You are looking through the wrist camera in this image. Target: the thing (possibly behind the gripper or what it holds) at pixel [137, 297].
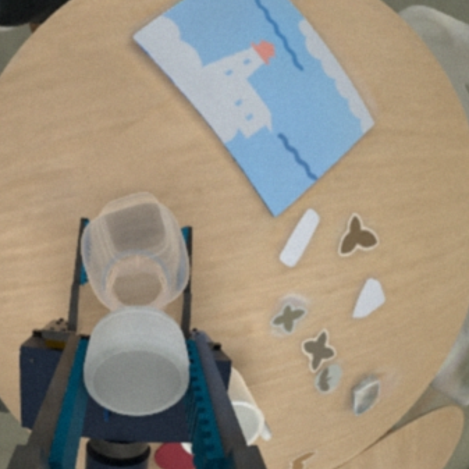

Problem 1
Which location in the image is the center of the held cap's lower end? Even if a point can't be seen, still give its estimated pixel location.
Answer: [137, 342]

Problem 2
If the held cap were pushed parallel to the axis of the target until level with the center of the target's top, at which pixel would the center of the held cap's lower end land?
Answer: [136, 314]

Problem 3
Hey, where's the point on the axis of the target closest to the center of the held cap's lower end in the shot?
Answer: [137, 323]

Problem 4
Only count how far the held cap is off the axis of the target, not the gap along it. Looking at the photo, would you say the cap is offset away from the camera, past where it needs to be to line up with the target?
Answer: Yes

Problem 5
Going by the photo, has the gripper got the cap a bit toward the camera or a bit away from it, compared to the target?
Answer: A bit away from the camera, 7.4 mm.

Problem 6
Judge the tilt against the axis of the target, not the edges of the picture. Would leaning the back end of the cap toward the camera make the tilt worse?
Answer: No

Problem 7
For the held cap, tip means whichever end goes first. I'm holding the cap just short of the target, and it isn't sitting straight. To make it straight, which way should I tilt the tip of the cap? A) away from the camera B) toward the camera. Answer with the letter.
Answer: A

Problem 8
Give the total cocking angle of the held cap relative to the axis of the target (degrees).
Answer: 6
